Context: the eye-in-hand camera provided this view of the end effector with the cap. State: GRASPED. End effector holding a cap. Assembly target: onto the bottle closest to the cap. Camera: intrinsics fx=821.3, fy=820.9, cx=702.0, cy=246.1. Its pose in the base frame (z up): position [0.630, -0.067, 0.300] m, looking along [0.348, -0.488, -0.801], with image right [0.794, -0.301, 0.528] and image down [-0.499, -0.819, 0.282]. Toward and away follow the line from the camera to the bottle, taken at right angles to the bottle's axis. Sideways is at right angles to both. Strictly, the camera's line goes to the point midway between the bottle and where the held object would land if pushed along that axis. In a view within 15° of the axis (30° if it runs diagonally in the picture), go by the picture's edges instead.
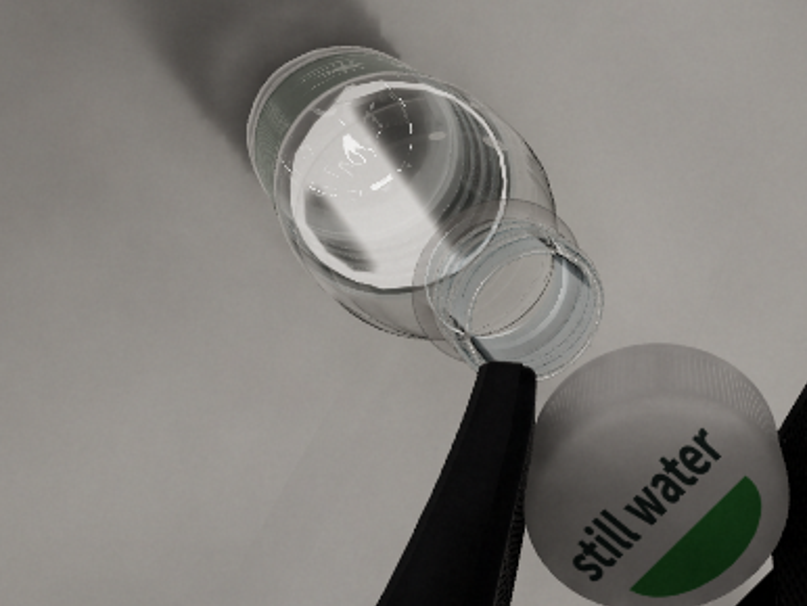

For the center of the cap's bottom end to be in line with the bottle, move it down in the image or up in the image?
up
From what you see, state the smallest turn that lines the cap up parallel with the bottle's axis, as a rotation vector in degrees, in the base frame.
[8, 26, 0]
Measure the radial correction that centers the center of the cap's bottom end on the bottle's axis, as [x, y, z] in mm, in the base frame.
[1.3, 2.3, 0.0]
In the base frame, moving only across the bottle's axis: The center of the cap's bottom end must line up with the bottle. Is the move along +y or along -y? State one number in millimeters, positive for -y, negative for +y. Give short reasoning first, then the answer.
Move down in the image ≈ -1.8 mm, along [-0.96, -0.27, 0.00]
Move farther from the camera ≈ -1.9 mm, along [0.27, -0.96, 0.00]
y: -1.8 × -0.27 + -1.9 × -0.96 = 2.3 mm
Final answer: -2.3
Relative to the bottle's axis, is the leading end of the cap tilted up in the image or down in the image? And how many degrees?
up, 23 degrees
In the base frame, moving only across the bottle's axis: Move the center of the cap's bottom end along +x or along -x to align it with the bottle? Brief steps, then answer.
Move down in the image ≈ -1.8 mm, along [-0.96, -0.27, 0.00]
Move farther from the camera ≈ -1.9 mm, along [0.27, -0.96, 0.00]
x: -1.8 × -0.96 + -1.9 × 0.27 = 1.2 mm
Final answer: +x
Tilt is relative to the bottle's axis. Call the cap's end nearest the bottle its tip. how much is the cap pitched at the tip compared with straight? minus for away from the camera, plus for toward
-16°
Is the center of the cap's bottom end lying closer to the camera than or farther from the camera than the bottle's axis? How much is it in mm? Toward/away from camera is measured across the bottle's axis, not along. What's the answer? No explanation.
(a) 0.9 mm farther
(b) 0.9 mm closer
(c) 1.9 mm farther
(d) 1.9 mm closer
c
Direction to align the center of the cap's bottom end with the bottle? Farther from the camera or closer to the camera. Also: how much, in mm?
closer, 1.9 mm
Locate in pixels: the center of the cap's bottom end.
[655, 451]
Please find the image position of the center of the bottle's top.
[537, 317]
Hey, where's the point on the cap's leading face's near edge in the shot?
[583, 363]
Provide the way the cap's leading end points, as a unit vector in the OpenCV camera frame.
[-0.08, -0.35, 0.93]
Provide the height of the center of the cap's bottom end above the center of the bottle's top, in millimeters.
42.0 mm
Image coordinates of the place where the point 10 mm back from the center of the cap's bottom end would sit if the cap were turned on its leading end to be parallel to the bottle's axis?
[696, 492]
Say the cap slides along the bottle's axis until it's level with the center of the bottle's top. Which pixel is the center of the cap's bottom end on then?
[535, 331]
